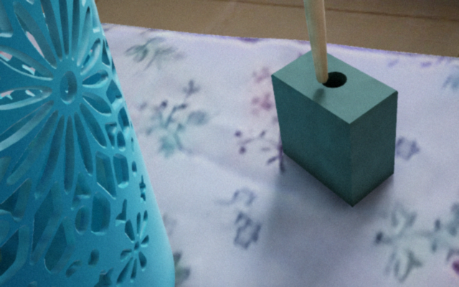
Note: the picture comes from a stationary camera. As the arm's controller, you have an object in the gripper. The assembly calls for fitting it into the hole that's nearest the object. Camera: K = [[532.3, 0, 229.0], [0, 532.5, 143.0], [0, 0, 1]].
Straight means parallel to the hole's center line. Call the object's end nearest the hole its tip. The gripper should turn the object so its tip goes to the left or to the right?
So the tip goes to the left.
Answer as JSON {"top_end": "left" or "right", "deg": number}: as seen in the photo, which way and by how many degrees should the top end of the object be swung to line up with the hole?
{"top_end": "right", "deg": 2}
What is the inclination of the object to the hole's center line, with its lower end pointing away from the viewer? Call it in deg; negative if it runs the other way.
-6
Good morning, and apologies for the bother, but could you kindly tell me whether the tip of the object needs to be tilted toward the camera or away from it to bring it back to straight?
Away
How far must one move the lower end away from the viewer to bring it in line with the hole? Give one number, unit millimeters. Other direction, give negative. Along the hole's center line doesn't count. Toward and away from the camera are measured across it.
3
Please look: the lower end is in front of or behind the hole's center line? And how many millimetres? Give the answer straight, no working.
3 mm in front
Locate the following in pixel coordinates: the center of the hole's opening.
x=333, y=79
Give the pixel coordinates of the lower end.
x=322, y=81
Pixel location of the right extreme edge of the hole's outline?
x=347, y=78
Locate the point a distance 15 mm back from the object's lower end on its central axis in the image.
x=317, y=39
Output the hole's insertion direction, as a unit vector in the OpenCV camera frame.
[0.18, 0.70, 0.69]
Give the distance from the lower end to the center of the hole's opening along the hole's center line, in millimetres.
2
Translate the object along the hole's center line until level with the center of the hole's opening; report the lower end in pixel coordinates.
x=322, y=86
